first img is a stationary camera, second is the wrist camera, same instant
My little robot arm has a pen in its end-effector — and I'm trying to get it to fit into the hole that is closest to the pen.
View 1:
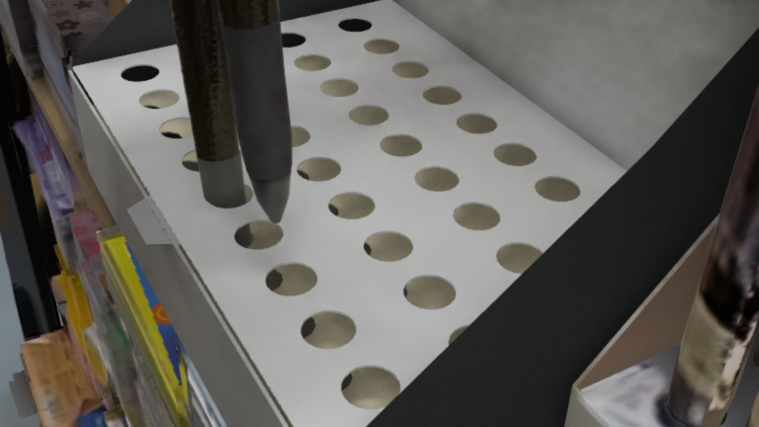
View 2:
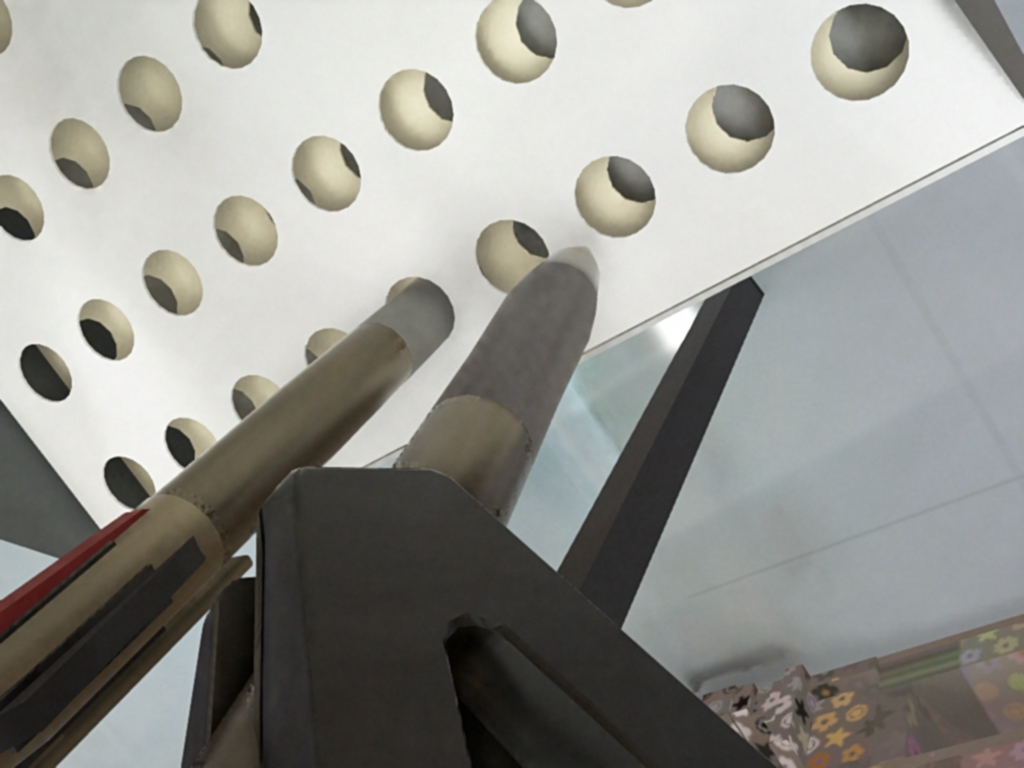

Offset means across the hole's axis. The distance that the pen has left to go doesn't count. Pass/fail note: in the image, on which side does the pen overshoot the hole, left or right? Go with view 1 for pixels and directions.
Left
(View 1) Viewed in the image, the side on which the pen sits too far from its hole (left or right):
Left
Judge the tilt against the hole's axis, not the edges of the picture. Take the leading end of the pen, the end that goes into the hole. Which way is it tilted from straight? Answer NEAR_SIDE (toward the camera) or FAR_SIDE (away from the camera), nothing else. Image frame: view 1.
FAR_SIDE
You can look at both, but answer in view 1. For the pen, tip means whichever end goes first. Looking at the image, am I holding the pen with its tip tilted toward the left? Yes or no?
No
